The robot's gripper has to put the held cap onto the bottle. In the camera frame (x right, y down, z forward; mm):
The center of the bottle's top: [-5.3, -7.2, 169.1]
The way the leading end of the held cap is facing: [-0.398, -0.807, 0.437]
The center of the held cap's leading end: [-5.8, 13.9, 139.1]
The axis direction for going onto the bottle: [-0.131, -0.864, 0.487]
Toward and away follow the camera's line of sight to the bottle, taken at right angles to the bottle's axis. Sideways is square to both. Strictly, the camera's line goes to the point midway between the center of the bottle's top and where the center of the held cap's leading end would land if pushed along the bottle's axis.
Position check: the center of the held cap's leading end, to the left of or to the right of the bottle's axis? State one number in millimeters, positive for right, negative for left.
-4.4
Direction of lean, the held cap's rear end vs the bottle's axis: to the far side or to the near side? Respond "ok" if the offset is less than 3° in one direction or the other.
ok
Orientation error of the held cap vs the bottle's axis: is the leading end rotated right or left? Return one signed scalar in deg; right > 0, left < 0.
-16
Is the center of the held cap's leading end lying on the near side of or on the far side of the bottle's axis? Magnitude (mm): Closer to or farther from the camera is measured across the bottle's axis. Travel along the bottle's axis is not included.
Near side, 16.0 mm
